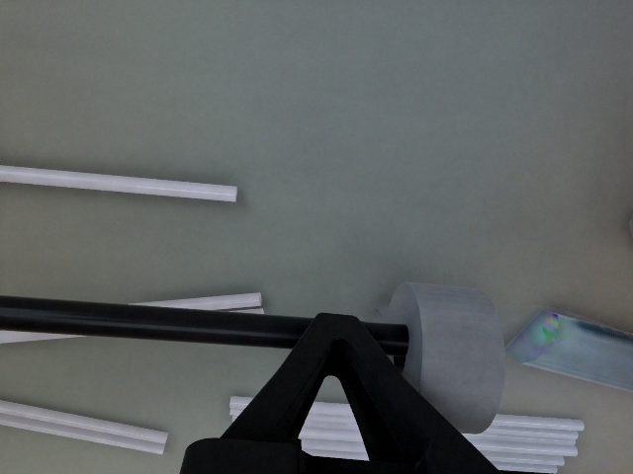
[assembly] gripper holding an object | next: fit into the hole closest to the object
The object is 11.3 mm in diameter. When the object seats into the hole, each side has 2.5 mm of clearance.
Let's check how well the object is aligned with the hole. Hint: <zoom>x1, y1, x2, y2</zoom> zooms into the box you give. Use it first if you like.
<zoom>330, 270, 470, 410</zoom>
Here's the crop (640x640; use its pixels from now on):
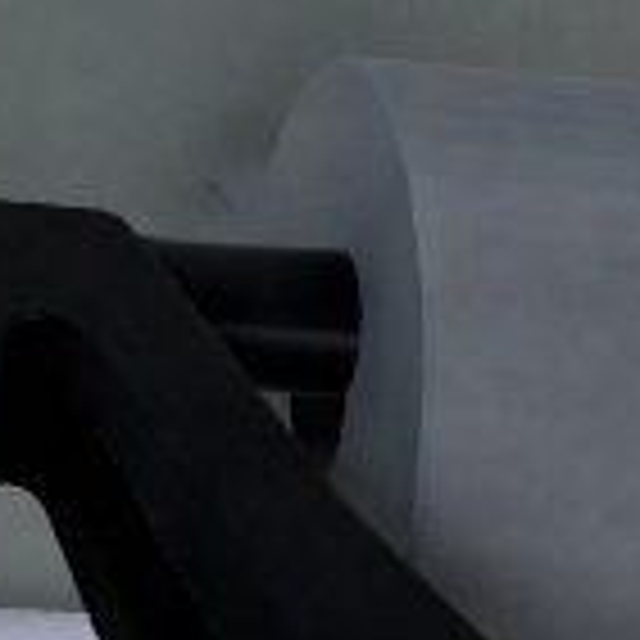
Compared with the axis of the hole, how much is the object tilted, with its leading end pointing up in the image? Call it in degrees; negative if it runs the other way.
1
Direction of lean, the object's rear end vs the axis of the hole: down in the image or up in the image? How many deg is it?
Down, 1°
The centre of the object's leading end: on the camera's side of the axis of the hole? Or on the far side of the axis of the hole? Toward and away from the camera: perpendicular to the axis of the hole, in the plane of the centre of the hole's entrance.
Camera's side
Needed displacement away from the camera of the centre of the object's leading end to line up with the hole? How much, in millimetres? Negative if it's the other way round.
6
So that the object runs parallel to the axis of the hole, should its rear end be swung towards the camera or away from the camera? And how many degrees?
0°
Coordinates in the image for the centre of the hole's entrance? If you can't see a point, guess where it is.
[317, 378]
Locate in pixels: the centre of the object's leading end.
[339, 322]
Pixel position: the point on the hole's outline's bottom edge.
[312, 484]
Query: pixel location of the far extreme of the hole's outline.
[289, 375]
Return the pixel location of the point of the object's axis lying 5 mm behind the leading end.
[276, 317]
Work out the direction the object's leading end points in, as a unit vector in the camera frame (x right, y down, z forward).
[0.99, 0.09, 0.10]
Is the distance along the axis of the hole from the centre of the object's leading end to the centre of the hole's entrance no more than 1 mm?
Yes
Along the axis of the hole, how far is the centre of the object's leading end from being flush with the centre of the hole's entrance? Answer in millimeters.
0 mm
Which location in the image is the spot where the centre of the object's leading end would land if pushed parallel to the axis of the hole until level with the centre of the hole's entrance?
[342, 322]
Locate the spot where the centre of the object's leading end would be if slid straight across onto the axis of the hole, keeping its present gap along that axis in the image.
[313, 378]
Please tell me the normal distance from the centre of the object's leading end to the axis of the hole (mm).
8 mm
